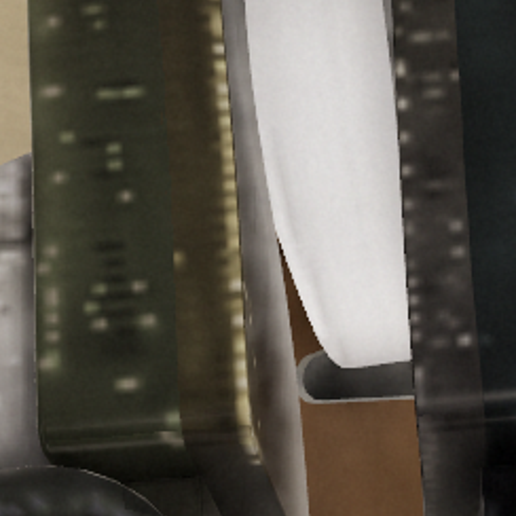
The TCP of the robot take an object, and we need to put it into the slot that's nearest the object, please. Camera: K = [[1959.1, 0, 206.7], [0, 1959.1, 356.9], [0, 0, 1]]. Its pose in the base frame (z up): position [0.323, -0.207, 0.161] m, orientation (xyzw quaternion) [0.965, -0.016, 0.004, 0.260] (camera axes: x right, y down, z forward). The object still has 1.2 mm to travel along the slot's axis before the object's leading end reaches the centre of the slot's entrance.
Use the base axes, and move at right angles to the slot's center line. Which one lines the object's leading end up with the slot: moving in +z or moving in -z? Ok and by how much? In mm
+z, 0.4 mm
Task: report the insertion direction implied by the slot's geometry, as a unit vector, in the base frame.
[0.00, -0.91, -0.41]
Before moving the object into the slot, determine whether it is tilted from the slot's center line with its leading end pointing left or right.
right
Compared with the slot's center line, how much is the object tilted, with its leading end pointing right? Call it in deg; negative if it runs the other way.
7
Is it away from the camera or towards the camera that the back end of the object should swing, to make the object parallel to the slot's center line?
away
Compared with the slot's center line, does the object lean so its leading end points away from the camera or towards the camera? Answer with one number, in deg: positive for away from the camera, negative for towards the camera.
11
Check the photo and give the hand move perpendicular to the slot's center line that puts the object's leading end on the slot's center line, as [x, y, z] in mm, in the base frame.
[-0.5, -0.2, 0.4]
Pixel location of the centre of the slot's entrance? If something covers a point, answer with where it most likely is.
[380, 371]
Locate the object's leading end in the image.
[387, 356]
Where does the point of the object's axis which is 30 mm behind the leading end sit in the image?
[342, 146]
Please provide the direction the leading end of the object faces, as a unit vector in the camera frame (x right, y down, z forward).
[0.17, 0.42, 0.89]
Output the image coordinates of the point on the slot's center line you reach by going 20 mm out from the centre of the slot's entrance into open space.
[396, 196]
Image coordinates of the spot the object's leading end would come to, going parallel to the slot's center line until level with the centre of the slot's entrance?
[386, 366]
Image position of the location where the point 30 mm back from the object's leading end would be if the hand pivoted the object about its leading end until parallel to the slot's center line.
[413, 70]
